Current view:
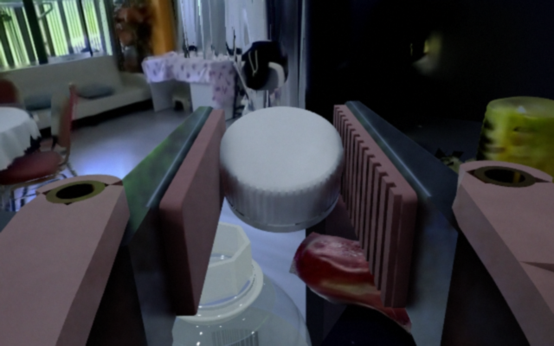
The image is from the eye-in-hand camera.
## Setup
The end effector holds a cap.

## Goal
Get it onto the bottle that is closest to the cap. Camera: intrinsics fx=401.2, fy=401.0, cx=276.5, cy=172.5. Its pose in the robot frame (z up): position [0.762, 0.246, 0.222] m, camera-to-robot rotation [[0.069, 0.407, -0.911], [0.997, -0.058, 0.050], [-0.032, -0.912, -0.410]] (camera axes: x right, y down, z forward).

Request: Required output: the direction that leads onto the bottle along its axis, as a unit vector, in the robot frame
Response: [0.00, 0.00, -1.00]
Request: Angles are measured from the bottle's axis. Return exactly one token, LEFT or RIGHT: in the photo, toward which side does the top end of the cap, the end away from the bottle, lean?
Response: LEFT
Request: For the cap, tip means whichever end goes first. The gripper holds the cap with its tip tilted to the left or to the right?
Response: The tip is tilted to the right.
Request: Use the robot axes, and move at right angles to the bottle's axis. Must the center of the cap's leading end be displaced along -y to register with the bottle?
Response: yes
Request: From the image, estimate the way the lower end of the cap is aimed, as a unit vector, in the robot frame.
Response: [-0.40, 0.02, -0.92]
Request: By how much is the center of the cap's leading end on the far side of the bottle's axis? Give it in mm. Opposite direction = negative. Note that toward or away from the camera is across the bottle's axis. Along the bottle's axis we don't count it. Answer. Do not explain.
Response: -4.5
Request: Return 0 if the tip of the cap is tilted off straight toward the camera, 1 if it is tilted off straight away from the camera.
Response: 1
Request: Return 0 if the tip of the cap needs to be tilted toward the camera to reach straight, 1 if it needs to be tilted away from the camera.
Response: 0
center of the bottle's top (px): [206, 242]
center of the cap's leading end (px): [281, 184]
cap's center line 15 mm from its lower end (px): [281, 143]
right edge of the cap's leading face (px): [338, 179]
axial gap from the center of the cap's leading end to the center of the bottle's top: 18.7 mm
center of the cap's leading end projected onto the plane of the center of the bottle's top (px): [283, 244]
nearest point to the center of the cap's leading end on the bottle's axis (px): [199, 184]
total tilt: 23°
